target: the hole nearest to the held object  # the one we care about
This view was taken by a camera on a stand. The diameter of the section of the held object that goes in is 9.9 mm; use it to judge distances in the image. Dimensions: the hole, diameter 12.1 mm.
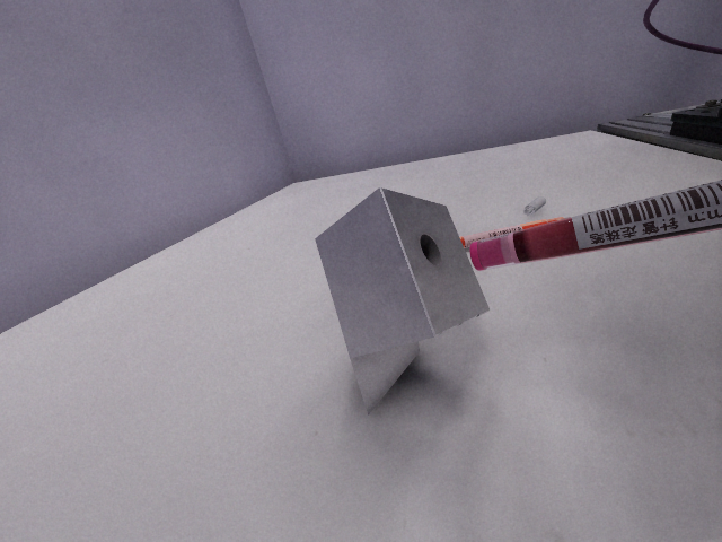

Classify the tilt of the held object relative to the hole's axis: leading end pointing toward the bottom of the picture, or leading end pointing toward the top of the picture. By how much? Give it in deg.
12° up
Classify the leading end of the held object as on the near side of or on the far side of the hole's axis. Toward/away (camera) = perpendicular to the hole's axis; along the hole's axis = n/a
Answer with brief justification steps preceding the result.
Leading end at [474, 256], hole at [430, 249]
Gap along the axis ≈ 11.1 mm
Pushed straight in, it lands at [445, 269]
Its miss has a component of 4.4 px to the far side
Scale that way ≈ 1.24 px/mm
Offset = 4.4 / 1.24 = 3.5 mm
Answer: far side
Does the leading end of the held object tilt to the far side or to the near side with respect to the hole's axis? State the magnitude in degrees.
2° to the near side
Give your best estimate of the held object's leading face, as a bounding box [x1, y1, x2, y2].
[468, 242, 479, 271]
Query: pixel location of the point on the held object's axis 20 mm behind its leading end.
[545, 242]
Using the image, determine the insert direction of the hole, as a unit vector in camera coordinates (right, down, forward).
[-0.67, 0.37, 0.65]
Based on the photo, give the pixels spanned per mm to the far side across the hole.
1.3
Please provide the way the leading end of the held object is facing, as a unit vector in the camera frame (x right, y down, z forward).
[-0.76, 0.18, 0.63]
